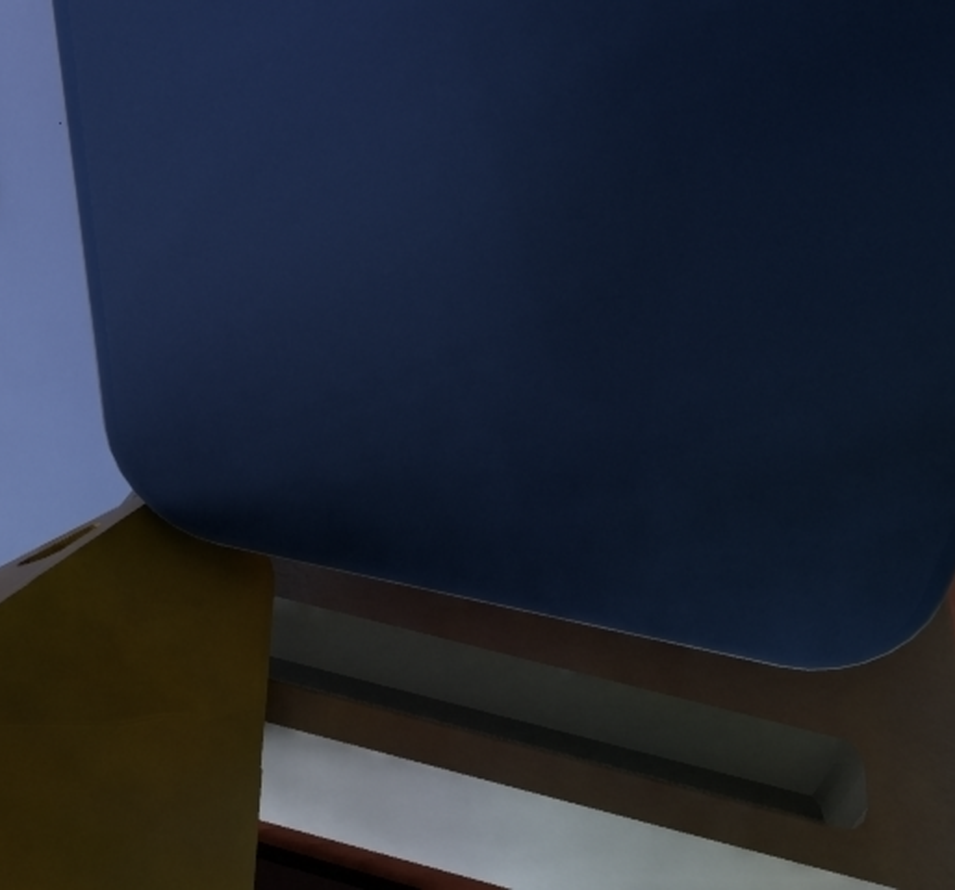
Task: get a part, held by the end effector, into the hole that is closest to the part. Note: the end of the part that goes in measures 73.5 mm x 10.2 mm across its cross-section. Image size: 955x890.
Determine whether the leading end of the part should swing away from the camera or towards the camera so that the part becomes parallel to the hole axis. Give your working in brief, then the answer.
Leading end at (498, 581)
30 mm back along its center line: (540, 276)
If it were straight, that would be at (539, 313)
The difference has a component of 44.4 px away from the camera
At about 7.17 px/mm, that's 44.4 / 7.17 = 6.2 mm
Its back end leans asin(6.2 / 30) = 12° that way, so its leading end points towards the camera
Final answer: away

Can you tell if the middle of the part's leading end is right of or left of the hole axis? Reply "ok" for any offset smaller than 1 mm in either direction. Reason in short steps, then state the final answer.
Leading end at (498, 581), hole at (536, 703)
Gap along the axis ≈ 23.1 mm
Pushed straight in, it lands at (479, 715)
Its miss has a component of 54.7 px left
Scale that way ≈ 8.93 px/mm
Offset = 54.7 / 8.93 = 6.1 mm
Final answer: left

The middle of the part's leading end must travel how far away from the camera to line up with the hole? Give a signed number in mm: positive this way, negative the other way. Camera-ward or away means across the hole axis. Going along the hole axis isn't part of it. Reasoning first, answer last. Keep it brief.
Leading end at (498, 581), hole at (536, 703)
Gap along the axis ≈ 23.1 mm
Pushed straight in, it lands at (479, 715)
Its miss has a component of 23.2 px towards the camera
Scale that way ≈ 7.86 px/mm
Offset = 23.2 / 7.86 = 3.0 mm
Final answer: +3.0

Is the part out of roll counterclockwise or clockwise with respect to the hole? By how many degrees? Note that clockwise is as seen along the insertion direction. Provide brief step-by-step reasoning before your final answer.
Across its leading end, its midline runs from (190, 515) to (831, 653)
Matched to the hole, that would run from (191, 514) to (832, 654)
So it's rolled about 0°
Final answer: 0 degrees
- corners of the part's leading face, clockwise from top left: (214, 489), (825, 618), (838, 691), (163, 543)
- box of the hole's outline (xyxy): [219, 596, 863, 822]
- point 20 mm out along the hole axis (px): (562, 591)
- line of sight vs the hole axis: 33 degrees
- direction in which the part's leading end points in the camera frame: [-0.12, 0.86, 0.49]
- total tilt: 12 degrees
